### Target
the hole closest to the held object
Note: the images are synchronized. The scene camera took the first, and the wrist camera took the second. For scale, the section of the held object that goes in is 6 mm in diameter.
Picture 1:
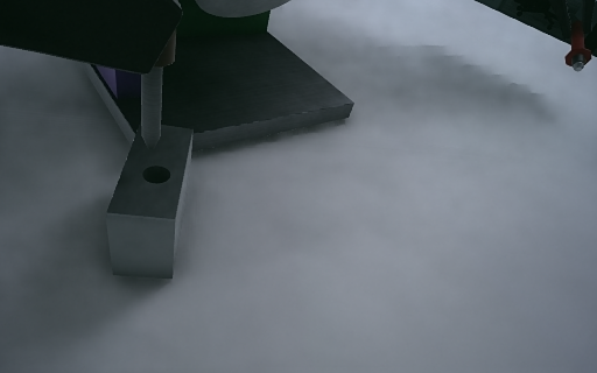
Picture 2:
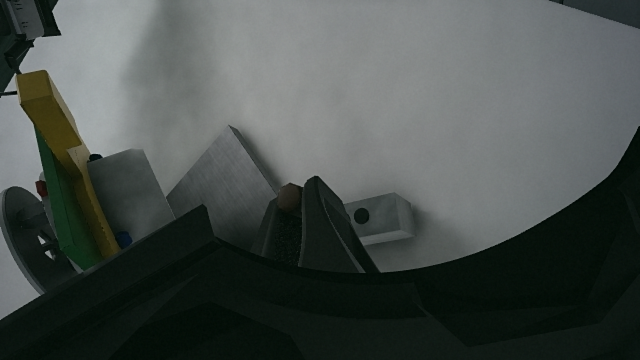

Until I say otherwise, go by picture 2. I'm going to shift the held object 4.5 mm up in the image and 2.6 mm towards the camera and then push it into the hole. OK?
Yes. It's already straight, so go ahead.
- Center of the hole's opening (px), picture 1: [156, 174]
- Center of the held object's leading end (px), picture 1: [151, 148]
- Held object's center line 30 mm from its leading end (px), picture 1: [152, 71]
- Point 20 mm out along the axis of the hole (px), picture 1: [156, 128]
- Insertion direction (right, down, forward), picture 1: [-0.24, 0.72, 0.65]
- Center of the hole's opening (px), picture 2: [361, 216]
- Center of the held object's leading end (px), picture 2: [349, 220]
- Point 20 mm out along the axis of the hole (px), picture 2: [346, 210]
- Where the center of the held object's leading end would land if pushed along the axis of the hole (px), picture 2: [355, 222]
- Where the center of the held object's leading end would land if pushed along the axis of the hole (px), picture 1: [151, 165]
